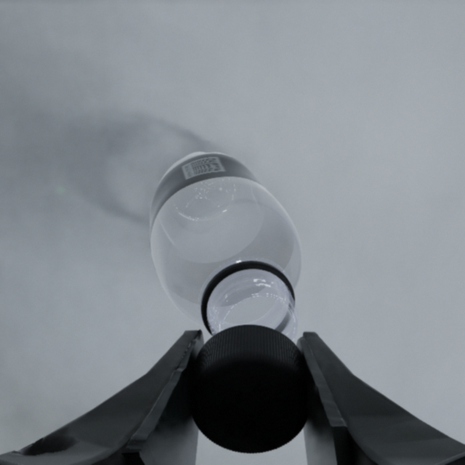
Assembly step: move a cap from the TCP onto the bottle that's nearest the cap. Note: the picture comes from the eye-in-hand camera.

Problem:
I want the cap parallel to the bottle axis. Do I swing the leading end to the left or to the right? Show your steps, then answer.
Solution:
Leading end at (250, 372)
10 mm back along its center line: (249, 397)
If it were straight, that would be at (258, 397)
The difference has a component of 7.9 px to the left
At about 4.02 px/mm, that's 7.9 / 4.02 = 2.0 mm
Its tail end leans asin(2.0 / 10) = 12° that way, so its leading end points to the right
Answer: Left
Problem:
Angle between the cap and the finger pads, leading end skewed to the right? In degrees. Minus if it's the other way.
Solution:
0
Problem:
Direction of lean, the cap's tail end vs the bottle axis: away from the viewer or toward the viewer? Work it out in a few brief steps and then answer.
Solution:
Leading end at (250, 372)
10 mm back along its center line: (249, 397)
If it were straight, that would be at (258, 397)
The difference has a component of 2.1 px toward the viewer
At about 3.21 px/mm, that's 2.1 / 3.21 = 0.7 mm
Its tail end leans asin(0.7 / 10) = 4° that way, so its leading end points away from the viewer
Answer: Toward
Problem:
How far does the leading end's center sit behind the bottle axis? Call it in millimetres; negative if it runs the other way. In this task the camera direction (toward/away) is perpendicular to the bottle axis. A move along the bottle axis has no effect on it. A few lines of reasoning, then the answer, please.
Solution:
Leading end at (250, 372), bottle at (258, 330)
Gap along the axis ≈ 15.6 mm
Pushed straight on, it lands at (239, 341)
Its miss has a component of 3.7 px away from the viewer
Scale that way ≈ 2.86 px/mm
Offset = 3.7 / 2.86 = 1.3 mm
Answer: +1.3
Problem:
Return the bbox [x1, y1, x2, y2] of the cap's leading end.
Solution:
[194, 324, 306, 418]
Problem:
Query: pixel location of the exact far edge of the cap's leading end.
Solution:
(265, 416)
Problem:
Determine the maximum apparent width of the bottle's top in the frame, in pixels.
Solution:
83
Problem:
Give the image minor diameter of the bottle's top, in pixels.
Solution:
71
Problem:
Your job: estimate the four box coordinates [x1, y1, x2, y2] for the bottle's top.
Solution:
[217, 292, 298, 365]
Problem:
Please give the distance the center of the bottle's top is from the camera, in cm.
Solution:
15.1 cm
